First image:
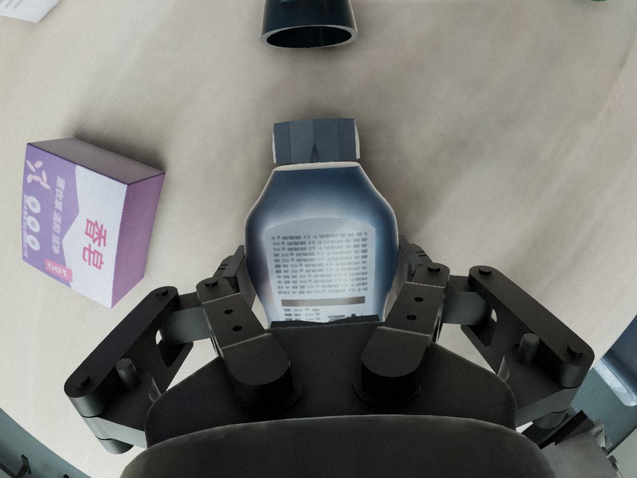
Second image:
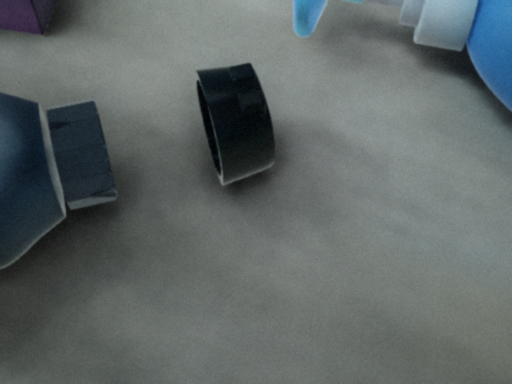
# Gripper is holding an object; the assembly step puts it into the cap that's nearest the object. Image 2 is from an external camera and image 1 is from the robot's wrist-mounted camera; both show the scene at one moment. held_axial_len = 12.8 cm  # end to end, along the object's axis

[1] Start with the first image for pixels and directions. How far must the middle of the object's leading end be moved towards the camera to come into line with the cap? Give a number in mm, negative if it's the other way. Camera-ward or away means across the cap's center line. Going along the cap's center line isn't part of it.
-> -2.0

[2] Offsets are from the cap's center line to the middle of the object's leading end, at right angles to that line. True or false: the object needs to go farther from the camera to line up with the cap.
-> True
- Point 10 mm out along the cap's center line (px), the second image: (180, 134)
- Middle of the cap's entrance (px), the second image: (208, 128)
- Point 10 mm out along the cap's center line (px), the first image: (310, 60)

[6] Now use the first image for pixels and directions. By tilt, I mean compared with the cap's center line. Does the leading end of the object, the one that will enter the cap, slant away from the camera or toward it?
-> away

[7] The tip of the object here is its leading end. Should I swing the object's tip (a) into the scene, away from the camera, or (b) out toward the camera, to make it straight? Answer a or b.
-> b
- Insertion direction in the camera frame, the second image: [0.96, -0.24, 0.13]
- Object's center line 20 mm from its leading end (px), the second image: (47, 160)
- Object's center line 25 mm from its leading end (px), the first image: (317, 181)
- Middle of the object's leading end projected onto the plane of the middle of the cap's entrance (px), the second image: (208, 125)
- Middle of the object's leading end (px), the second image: (106, 148)
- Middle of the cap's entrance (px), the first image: (309, 38)
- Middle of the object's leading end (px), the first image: (314, 121)
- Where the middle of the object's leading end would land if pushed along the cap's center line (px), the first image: (309, 36)

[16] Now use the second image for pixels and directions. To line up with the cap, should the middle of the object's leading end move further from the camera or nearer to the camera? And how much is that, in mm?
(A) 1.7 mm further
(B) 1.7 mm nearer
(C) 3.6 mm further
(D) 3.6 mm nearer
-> A
